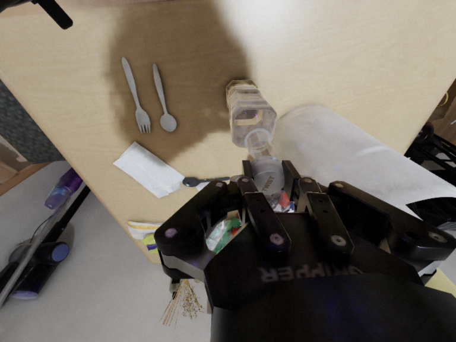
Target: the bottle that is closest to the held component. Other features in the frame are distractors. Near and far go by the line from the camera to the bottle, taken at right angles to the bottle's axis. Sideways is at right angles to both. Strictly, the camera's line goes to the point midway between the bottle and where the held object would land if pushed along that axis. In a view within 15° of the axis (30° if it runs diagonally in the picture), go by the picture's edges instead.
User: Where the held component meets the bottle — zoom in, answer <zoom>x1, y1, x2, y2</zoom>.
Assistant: <zoom>210, 110, 310, 210</zoom>
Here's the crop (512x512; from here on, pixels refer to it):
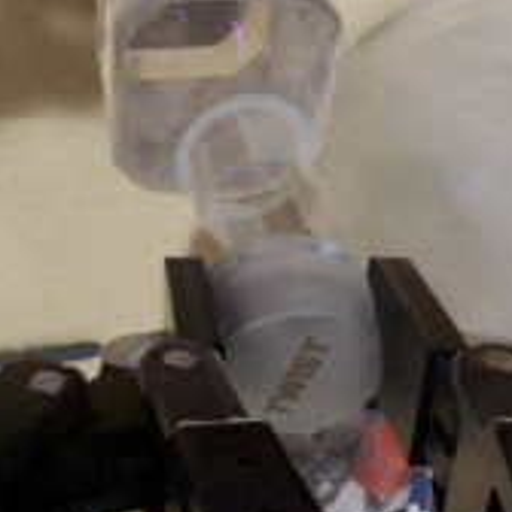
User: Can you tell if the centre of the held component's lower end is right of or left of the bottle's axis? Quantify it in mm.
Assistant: left, 2.6 mm
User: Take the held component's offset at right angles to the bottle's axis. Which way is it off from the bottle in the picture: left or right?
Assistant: Left
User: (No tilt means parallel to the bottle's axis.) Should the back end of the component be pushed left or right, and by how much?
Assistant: Right, 5°
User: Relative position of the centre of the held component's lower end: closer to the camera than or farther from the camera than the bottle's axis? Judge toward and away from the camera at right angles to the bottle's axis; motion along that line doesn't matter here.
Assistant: farther
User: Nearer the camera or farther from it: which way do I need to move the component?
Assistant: Nearer the camera.
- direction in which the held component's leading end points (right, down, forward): [0.03, -0.65, 0.76]
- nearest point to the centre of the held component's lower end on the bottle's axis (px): (292, 289)
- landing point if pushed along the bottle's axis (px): (252, 215)
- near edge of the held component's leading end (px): (258, 236)
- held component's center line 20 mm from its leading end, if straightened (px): (305, 370)
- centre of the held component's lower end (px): (281, 299)
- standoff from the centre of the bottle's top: 30.0 mm
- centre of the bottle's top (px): (261, 205)
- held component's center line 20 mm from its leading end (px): (296, 373)
